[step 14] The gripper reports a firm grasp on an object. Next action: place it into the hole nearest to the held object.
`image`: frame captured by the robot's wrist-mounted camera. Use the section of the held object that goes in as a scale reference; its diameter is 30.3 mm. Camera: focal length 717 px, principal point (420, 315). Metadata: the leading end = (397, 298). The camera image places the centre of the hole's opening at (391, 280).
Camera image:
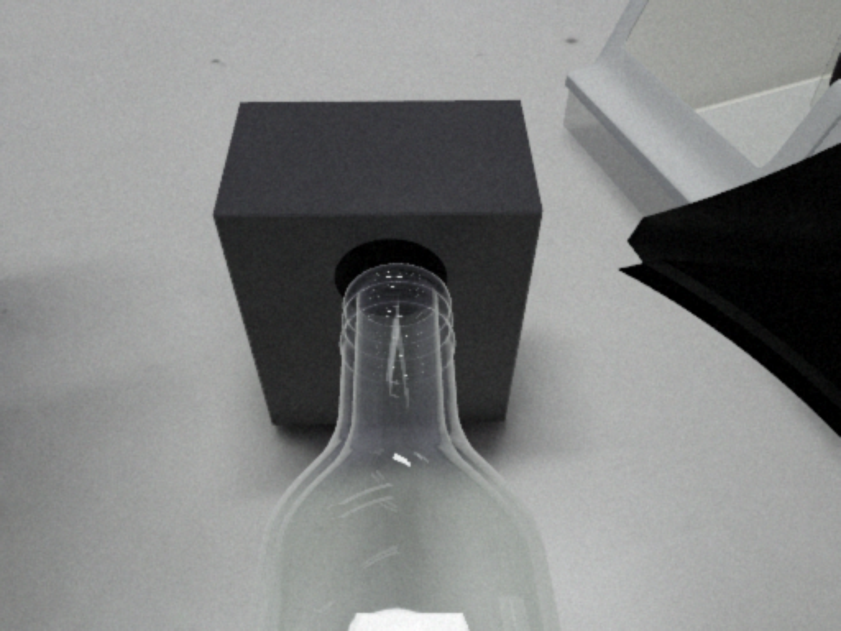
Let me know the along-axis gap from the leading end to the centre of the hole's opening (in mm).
2.7

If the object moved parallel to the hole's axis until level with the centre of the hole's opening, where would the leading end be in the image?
(397, 291)

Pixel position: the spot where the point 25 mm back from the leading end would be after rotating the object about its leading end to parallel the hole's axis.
(397, 371)

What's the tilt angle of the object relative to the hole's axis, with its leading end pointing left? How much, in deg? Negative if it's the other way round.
+0.1

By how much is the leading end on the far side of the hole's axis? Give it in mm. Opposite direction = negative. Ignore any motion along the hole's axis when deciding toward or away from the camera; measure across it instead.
+4.6

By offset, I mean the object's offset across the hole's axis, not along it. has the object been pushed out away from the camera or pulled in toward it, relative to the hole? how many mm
pushed out away from the camera, 4.6 mm

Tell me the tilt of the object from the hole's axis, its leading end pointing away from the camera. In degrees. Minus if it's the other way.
+1.1

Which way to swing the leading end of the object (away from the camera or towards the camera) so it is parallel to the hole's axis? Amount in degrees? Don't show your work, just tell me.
1.1° towards

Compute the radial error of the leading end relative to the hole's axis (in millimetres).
4.9
